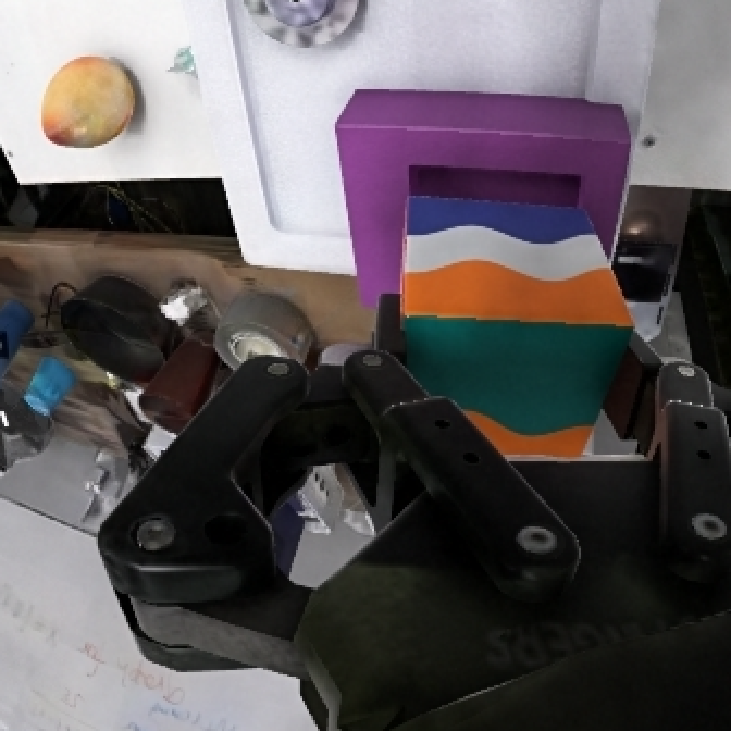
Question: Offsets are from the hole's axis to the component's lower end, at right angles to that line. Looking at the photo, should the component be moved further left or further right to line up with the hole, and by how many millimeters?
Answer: Further right, 1 mm

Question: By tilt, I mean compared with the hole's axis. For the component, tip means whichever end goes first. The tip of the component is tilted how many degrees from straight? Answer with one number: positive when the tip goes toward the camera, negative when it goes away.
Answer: -7°

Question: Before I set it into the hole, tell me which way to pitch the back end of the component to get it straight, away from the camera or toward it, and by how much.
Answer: Away from the camera by 7°

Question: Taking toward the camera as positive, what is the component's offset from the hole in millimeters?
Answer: 7 mm

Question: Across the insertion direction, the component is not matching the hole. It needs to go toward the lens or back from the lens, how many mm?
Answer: Back from the lens, 7 mm.

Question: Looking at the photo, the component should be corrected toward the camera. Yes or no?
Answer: No

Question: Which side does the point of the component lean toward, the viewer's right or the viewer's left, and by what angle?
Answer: The viewer's left, 10°

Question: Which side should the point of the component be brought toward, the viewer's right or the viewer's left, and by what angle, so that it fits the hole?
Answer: The viewer's right, 10°

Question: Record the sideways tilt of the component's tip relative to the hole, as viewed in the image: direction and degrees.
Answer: Left, 10°

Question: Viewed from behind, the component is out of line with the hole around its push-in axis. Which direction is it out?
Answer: Clockwise

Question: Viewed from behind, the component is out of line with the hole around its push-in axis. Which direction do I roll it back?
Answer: Counterclockwise

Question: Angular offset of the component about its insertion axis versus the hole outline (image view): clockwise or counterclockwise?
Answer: clockwise
